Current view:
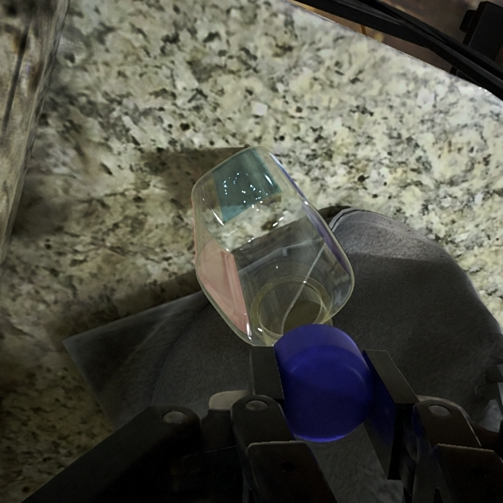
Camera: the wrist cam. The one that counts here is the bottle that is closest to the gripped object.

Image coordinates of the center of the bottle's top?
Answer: (298, 331)
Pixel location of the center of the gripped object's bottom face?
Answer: (313, 368)
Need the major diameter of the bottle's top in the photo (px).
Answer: 71
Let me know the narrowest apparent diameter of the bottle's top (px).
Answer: 59
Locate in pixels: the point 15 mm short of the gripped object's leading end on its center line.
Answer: (322, 392)
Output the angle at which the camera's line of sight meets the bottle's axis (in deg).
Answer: 33
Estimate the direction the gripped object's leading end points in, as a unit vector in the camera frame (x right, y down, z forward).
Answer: [-0.05, -0.24, 0.97]
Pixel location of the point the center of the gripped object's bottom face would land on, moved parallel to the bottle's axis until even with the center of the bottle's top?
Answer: (299, 332)
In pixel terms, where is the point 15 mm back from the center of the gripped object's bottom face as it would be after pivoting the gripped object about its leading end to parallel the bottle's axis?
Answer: (324, 398)
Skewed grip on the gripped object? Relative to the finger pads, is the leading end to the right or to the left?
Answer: left
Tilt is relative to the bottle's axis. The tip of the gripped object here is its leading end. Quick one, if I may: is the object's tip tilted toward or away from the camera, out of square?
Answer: Away
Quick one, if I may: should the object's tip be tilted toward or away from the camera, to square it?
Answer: Toward
